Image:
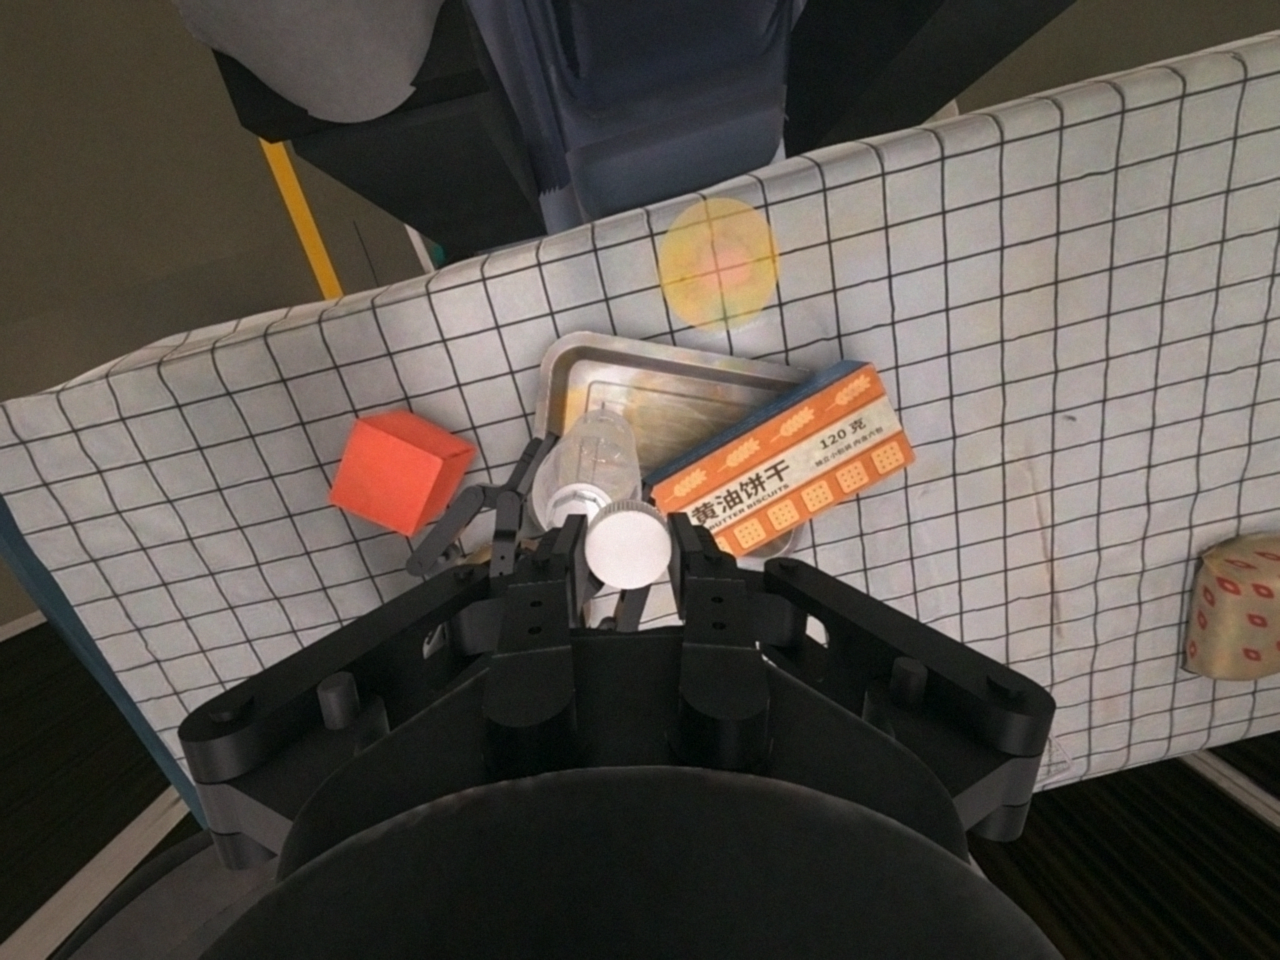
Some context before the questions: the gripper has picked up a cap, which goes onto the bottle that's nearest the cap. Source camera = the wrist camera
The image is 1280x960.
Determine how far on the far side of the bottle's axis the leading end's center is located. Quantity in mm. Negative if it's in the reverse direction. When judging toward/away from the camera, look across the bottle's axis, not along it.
-6.6
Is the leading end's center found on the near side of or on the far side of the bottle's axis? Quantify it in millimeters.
Near side, 6.6 mm
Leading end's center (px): (628,537)
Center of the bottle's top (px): (576,525)
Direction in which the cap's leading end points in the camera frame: [-0.03, -0.26, 0.96]
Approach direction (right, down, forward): [-0.04, -0.26, 0.97]
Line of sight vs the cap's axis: 22 degrees
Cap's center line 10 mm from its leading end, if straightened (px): (628,548)
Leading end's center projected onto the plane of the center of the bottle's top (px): (627,516)
